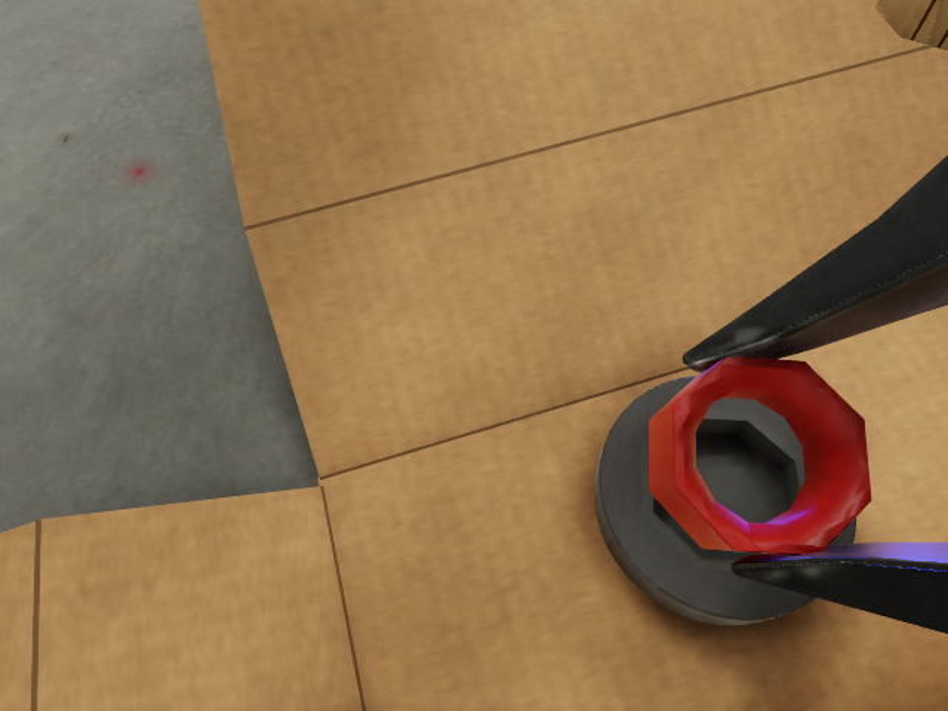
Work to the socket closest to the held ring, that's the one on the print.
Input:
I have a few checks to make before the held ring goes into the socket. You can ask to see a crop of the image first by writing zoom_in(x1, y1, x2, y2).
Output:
zoom_in(500, 300, 900, 700)
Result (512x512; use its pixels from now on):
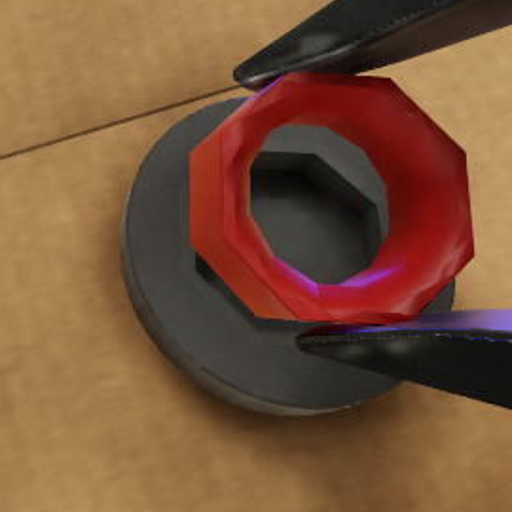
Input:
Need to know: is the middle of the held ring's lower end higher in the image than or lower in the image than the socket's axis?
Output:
lower
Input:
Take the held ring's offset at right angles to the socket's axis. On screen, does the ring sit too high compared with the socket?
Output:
No
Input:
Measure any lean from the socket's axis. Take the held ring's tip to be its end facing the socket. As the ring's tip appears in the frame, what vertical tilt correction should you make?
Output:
Tip tilted down
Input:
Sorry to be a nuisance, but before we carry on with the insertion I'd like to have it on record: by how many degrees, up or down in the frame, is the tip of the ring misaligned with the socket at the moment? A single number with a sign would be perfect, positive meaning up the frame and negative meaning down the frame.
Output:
+12°
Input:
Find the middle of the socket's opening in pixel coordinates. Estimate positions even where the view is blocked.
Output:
(287, 237)
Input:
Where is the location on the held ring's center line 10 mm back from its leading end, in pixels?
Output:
(329, 198)
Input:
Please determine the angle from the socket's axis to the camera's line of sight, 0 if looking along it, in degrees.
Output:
23°
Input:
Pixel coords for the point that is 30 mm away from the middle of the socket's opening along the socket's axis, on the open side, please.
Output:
(345, 180)
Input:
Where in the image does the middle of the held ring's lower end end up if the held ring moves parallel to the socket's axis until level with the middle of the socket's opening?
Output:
(247, 261)
